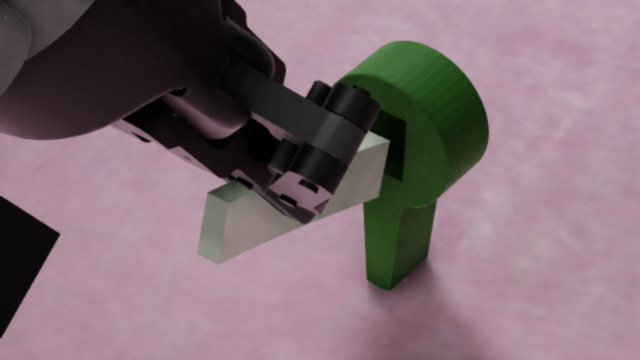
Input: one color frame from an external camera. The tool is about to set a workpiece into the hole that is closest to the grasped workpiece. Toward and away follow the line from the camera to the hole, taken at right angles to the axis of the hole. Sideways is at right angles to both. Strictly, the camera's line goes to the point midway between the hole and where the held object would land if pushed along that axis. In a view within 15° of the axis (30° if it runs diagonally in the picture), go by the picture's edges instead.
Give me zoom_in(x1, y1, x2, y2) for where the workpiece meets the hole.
zoom_in(190, 0, 550, 360)
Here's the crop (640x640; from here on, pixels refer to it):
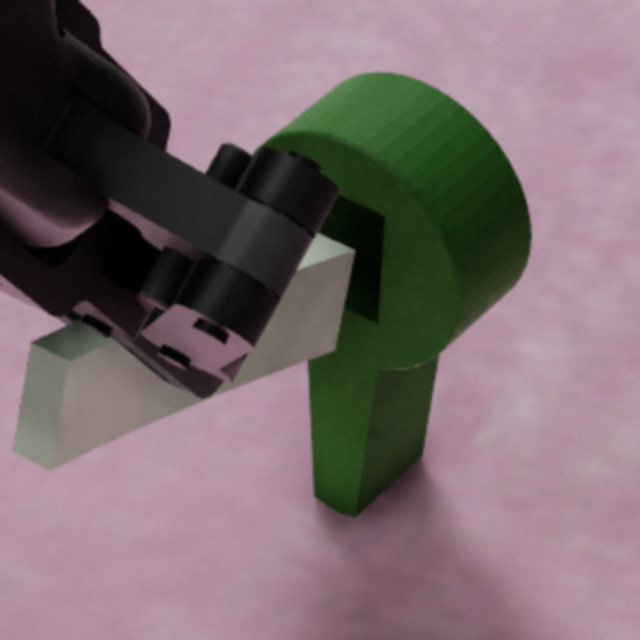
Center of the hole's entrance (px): (345, 253)
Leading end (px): (321, 290)
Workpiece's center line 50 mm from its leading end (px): (143, 364)
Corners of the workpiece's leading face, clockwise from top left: (309, 229), (355, 250), (334, 350), (288, 329)
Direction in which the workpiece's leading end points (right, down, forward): [0.59, -0.24, 0.77]

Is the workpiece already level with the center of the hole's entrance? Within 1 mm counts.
No
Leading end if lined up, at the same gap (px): (314, 279)
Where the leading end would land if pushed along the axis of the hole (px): (352, 264)
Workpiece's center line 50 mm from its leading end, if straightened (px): (138, 444)

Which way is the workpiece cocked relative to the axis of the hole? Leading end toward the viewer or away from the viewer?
Away

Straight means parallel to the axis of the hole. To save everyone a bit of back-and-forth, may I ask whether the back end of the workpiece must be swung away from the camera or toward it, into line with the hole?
Away

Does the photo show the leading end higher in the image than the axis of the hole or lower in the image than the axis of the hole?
Lower

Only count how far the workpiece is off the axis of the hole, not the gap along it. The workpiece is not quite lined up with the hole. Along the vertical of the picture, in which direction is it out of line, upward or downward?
Downward

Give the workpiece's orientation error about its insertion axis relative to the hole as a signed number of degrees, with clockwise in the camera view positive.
-2°

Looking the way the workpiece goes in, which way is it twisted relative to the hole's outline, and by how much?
Counterclockwise, 2°

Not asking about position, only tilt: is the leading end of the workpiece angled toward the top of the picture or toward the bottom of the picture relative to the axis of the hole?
Down

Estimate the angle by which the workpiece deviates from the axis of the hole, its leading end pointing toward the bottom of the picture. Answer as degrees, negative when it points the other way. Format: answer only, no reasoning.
11
